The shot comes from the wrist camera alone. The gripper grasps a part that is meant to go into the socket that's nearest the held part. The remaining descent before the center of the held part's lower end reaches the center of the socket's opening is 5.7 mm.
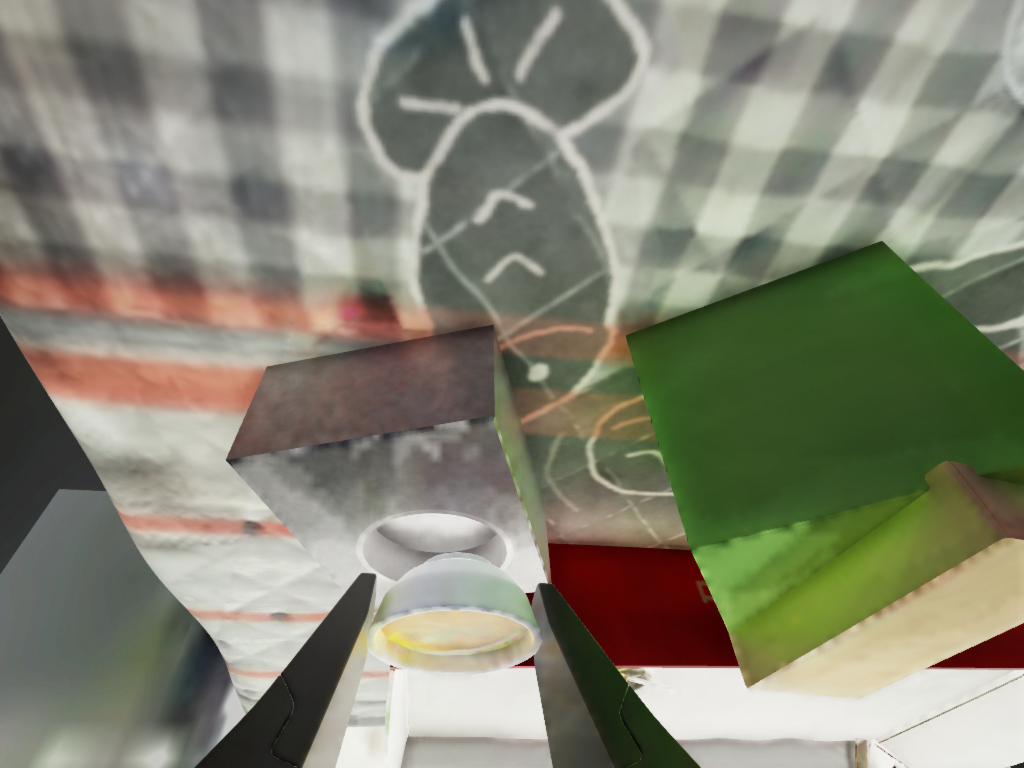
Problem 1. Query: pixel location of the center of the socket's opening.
(435, 553)
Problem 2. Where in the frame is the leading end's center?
(457, 569)
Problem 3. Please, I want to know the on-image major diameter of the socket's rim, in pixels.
144
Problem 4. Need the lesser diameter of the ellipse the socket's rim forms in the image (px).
74
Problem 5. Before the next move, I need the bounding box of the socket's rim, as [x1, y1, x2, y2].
[362, 513, 506, 587]
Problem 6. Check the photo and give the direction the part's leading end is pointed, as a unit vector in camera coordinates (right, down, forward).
[-0.03, -0.70, 0.72]
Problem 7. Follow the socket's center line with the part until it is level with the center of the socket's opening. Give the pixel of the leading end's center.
(458, 550)
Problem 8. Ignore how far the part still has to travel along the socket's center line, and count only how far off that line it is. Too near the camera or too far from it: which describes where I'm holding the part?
Too near the camera.
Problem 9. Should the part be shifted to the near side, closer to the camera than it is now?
No
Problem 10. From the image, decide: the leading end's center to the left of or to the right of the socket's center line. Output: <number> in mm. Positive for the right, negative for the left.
6
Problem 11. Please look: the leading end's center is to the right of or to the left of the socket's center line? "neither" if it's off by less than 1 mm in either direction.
Right
